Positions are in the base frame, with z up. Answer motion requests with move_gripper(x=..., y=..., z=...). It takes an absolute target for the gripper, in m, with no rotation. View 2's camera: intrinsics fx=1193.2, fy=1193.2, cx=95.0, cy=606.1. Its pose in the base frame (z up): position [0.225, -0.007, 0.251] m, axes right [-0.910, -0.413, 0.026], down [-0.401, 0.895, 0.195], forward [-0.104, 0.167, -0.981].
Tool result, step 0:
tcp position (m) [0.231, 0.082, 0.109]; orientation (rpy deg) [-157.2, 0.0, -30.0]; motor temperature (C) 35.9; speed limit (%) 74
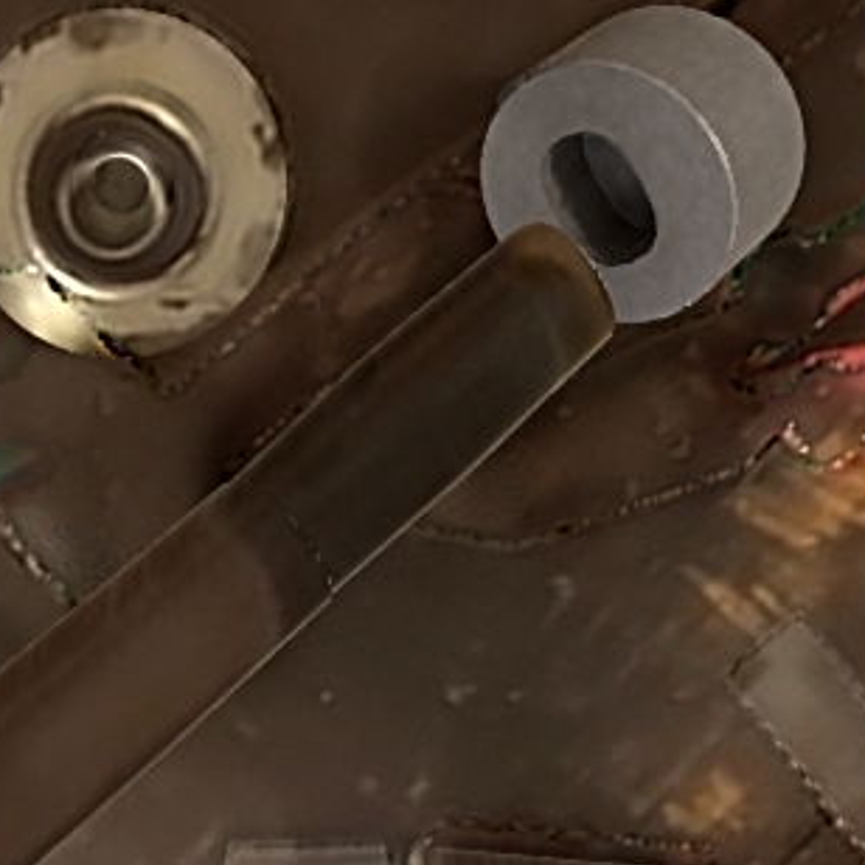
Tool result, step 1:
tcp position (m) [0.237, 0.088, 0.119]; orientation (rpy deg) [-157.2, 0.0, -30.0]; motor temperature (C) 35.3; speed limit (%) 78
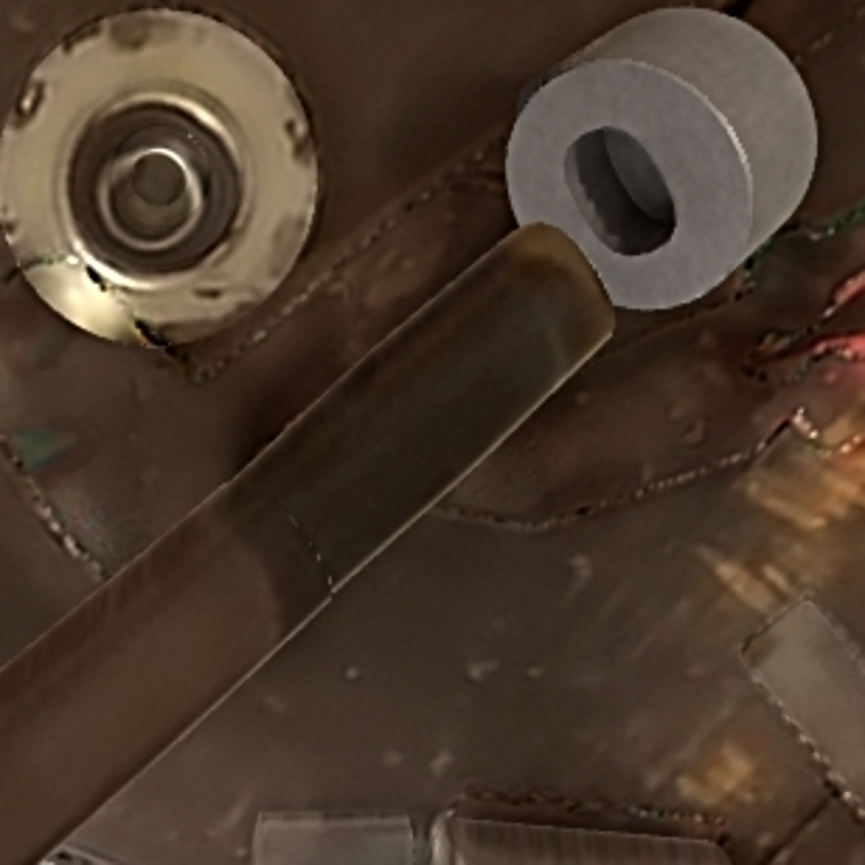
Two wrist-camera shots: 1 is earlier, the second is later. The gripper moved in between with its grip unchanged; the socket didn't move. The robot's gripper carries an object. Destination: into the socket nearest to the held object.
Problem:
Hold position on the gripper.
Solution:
move_gripper(x=0.237, y=0.088, z=0.119)
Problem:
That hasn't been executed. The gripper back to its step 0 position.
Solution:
move_gripper(x=0.231, y=0.082, z=0.109)
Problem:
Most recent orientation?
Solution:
[-157.2, 0.0, -30.0]
